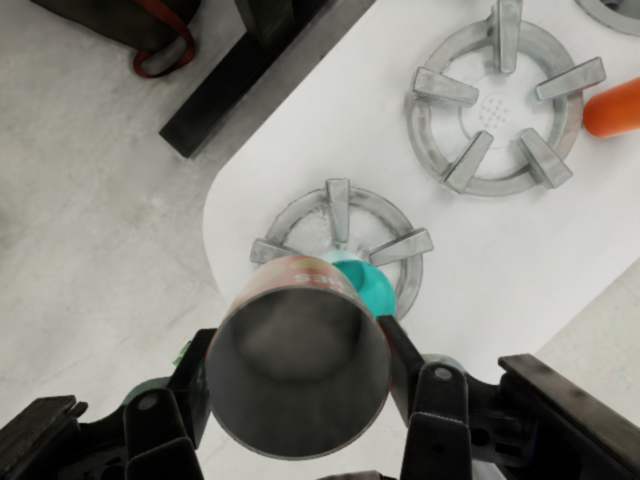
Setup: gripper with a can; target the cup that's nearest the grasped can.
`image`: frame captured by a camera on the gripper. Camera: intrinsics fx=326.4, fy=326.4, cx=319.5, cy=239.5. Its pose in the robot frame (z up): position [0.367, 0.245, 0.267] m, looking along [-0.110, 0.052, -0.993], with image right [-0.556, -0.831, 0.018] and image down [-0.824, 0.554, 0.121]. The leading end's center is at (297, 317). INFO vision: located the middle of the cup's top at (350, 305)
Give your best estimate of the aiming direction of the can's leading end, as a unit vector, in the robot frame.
[0.05, 0.04, -1.00]
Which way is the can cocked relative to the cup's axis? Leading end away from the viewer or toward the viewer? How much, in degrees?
Toward, 1°
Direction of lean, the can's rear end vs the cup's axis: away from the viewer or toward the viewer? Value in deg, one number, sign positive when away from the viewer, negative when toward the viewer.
1
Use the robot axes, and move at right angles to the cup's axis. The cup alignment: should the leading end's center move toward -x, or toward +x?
-x
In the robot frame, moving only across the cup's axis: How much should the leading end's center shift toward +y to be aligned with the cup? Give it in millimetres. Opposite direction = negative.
-25
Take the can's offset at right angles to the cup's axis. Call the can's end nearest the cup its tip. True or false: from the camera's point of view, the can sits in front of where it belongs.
False
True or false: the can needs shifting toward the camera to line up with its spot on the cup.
True
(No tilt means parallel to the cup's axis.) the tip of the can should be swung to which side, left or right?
right
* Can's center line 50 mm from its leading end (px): (299, 368)
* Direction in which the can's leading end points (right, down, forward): [-0.08, -0.14, 0.99]
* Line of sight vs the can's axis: 21°
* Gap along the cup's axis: 3 mm
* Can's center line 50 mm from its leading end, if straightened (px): (290, 366)
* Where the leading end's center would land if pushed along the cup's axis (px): (298, 314)
